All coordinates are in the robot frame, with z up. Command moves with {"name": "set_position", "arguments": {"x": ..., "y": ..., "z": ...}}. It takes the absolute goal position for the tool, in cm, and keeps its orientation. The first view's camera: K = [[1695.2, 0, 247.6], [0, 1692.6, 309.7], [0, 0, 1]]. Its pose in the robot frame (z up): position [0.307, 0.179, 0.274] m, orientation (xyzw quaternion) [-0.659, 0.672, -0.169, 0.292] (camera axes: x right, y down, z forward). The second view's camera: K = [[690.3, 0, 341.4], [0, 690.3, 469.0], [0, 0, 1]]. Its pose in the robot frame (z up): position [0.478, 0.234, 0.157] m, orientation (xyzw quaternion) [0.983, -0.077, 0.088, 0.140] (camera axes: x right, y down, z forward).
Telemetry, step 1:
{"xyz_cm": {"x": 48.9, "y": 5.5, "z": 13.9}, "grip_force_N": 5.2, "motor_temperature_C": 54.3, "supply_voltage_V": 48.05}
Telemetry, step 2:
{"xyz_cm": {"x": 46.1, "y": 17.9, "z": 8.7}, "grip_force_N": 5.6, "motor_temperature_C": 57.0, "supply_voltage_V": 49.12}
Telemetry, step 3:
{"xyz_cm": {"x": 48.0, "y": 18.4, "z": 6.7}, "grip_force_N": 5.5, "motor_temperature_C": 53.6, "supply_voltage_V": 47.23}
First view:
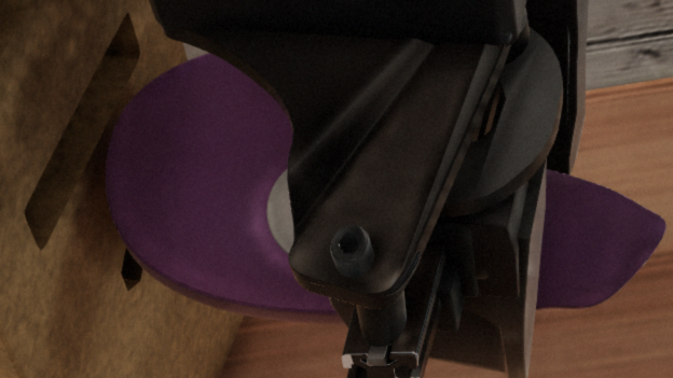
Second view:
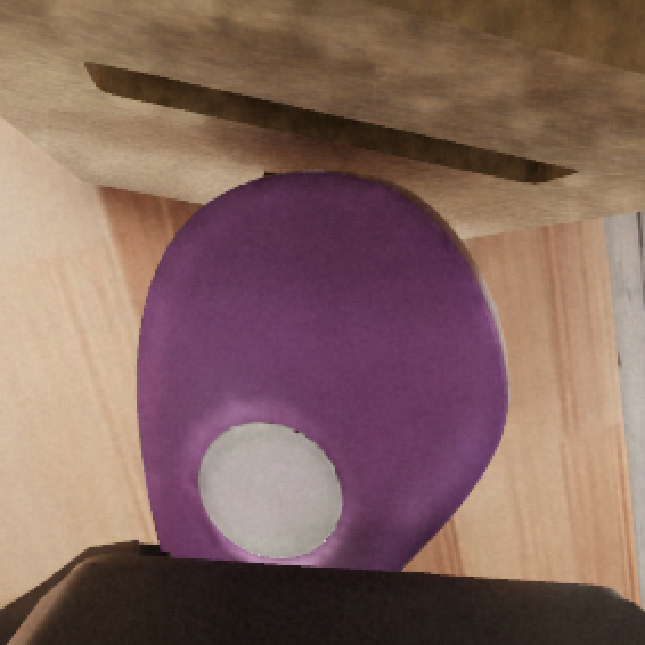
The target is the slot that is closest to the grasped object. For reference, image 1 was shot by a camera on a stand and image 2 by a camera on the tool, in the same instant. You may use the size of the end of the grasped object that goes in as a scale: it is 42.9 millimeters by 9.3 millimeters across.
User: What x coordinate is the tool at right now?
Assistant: 48.0 cm
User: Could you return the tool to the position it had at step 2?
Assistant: {"name": "set_position", "arguments": {"x": 46.1, "y": 17.9, "z": 8.7}}
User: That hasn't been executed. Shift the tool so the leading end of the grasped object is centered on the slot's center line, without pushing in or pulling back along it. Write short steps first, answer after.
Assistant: Now at {"x": 48.0, "y": 18.4, "z": 6.7}
Move by {"x": -0.2, "y": 0.0, "z": 0.7}
x: 48.0 - 0.2 = 47.8
y: 18.4 + 0.0 = 18.4
z: 6.7 + 0.7 = 7.4
Answer: {"name": "set_position", "arguments": {"x": 47.8, "y": 18.4, "z": 7.4}}
